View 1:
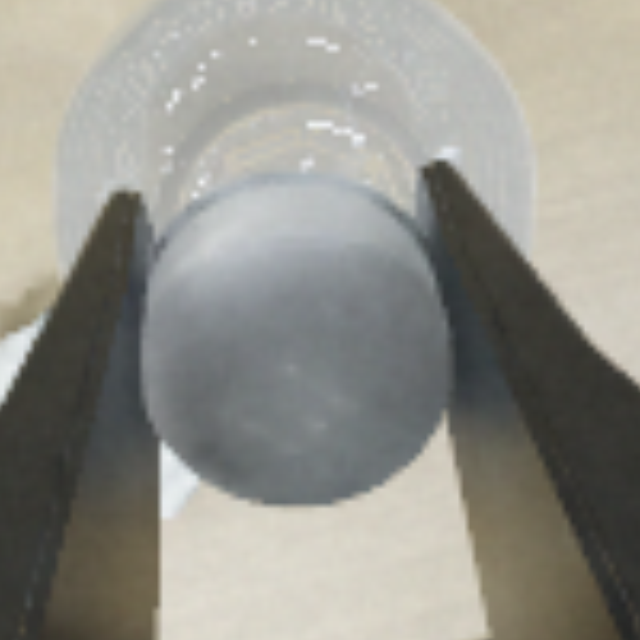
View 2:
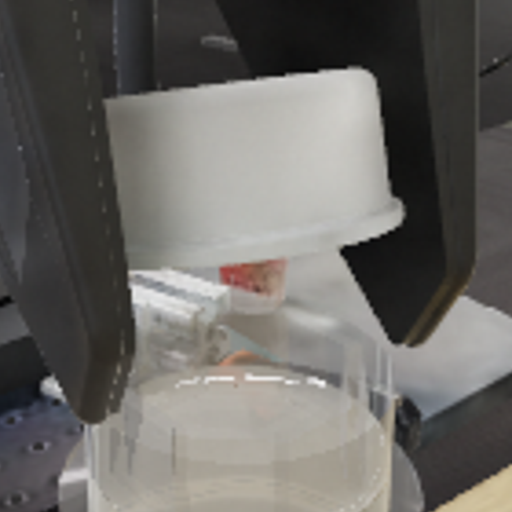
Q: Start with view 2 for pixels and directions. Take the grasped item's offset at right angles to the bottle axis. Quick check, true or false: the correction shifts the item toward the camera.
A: True
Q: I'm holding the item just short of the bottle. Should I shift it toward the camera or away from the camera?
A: I should shift it toward the camera.
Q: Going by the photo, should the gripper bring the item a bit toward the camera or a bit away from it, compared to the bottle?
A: A bit toward the camera, 6 mm.
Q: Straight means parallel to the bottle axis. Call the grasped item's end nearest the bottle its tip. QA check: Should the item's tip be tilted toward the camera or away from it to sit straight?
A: The tip should be tilted 15° away from the camera.
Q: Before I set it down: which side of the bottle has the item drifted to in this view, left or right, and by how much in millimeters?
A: Left, 1 millimeter
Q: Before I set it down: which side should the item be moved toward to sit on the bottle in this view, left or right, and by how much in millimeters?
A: Right, 1 millimeter
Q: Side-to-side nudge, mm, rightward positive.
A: 1 mm
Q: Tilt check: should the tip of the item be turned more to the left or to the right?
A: left
